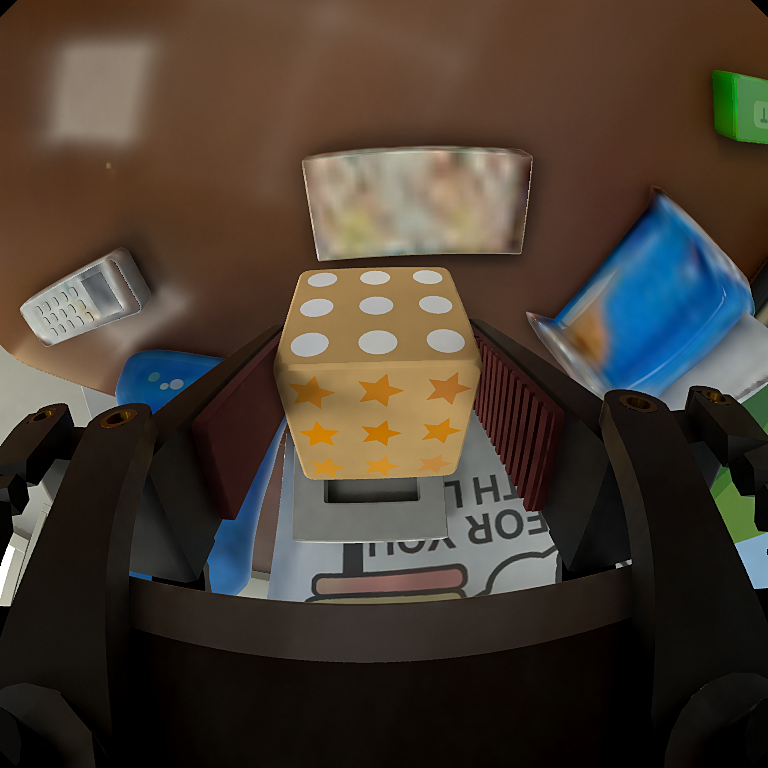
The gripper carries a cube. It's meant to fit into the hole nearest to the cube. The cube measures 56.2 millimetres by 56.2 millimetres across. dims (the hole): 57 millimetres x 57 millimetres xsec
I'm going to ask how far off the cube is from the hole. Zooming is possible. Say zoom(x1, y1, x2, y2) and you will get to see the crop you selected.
zoom(260, 290, 580, 610)
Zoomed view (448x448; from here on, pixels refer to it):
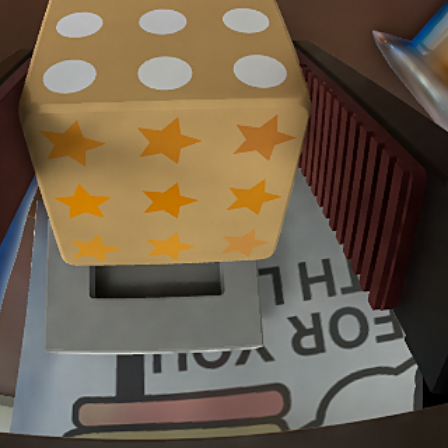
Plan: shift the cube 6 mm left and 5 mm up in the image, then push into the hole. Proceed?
No. Swing the cube's tail end 19 degrees down in the image, pivoting on its leading end. Then make that move, and guide it straight in.
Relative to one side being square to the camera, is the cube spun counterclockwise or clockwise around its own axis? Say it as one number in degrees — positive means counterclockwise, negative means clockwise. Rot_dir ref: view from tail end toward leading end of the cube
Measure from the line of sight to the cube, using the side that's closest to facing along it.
1
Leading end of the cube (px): (165, 184)
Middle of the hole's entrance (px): (155, 232)
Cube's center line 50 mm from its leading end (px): (163, 44)
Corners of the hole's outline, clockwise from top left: (91, 173), (216, 169), (225, 294), (89, 298)
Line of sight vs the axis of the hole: 15 degrees
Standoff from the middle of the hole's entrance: 72 mm
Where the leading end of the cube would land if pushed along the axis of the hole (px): (168, 243)
